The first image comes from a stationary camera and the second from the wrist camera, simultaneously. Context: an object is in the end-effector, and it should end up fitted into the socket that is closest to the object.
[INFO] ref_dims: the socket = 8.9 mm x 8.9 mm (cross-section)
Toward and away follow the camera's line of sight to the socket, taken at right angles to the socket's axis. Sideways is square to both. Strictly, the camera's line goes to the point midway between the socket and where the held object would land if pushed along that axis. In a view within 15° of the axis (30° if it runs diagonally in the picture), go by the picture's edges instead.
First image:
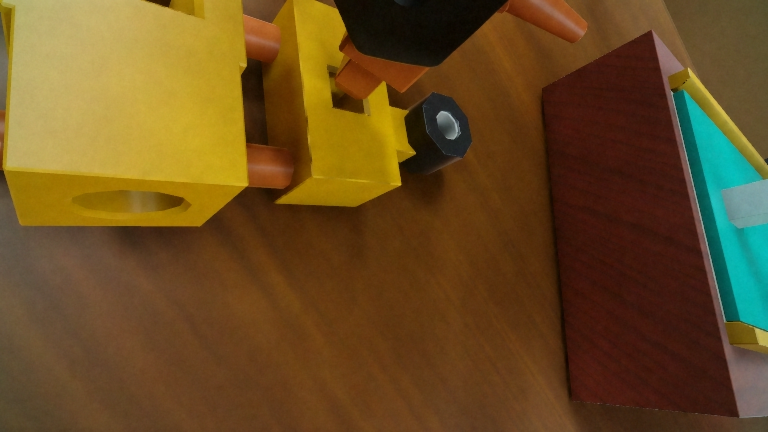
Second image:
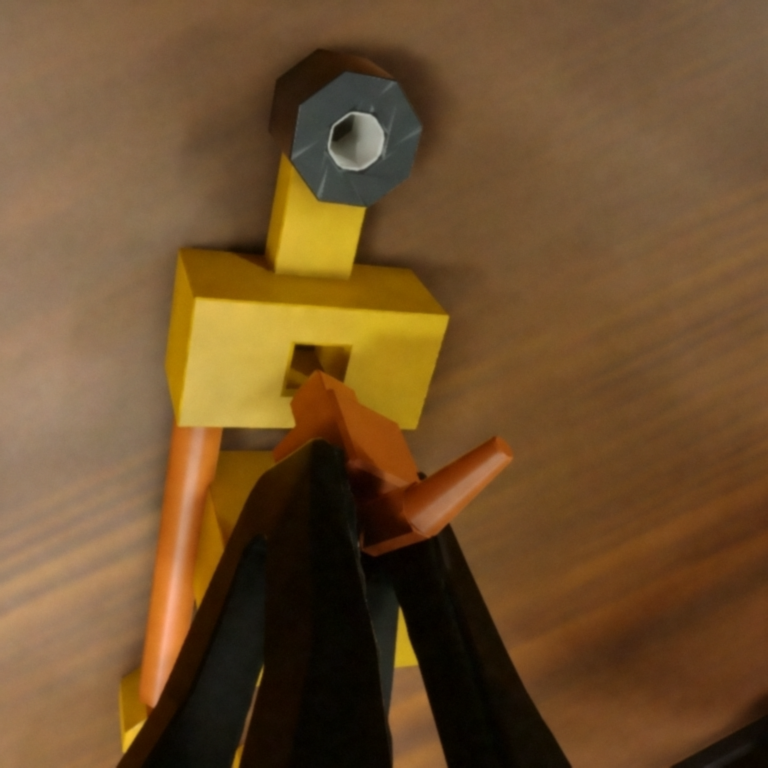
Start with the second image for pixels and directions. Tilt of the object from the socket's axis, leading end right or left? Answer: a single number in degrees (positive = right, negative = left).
5

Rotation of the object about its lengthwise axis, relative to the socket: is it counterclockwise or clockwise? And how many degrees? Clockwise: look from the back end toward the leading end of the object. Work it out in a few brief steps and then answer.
Across its leading end, its midline runs from [306, 400] to [331, 372]
Matched to the socket, that would run from [314, 402] to [323, 370]
So it's rolled about 26° clockwise
Final answer: clockwise, 26°

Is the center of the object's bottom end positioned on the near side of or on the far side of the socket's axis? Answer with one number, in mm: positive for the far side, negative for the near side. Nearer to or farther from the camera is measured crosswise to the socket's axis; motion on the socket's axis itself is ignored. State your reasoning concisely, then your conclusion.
The second image: leading end at [318, 386], socket at [316, 370]
The first image: leading end at [348, 84], socket at [349, 90]
Let g be the gap along the axis, d the offset away from the second image's camera, and s the offset to the right in the second image
s ≈ -0.9 mm
In the second image it looks 2.6 mm out along the axis: 0.57 g + 0.82 d = 2.6
In the first image it looks 0.8 mm out along the axis: 0.72 g - 0.68 d - 0.12 s = 0.8
Solving: g = 2.4 mm, d = 1.5 mm
Final answer: 1.5

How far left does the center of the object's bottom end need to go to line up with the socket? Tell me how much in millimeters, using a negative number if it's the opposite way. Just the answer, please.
-0.9

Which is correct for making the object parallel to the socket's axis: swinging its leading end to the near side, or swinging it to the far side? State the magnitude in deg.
far side, 3°
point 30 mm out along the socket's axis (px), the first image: [442, 8]
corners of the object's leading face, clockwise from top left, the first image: [339, 65], [365, 82], [357, 103], [331, 86]
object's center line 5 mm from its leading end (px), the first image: [359, 71]
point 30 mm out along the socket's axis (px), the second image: [369, 479]
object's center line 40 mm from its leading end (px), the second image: [378, 568]
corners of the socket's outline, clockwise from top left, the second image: [294, 344], [348, 347], [337, 395], [284, 393]
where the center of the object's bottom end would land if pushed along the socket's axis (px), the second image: [315, 379]
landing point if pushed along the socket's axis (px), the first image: [342, 89]

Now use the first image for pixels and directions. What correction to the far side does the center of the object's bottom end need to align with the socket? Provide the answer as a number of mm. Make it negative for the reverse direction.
1.3

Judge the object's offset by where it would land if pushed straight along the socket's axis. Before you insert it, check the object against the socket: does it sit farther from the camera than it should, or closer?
Closer
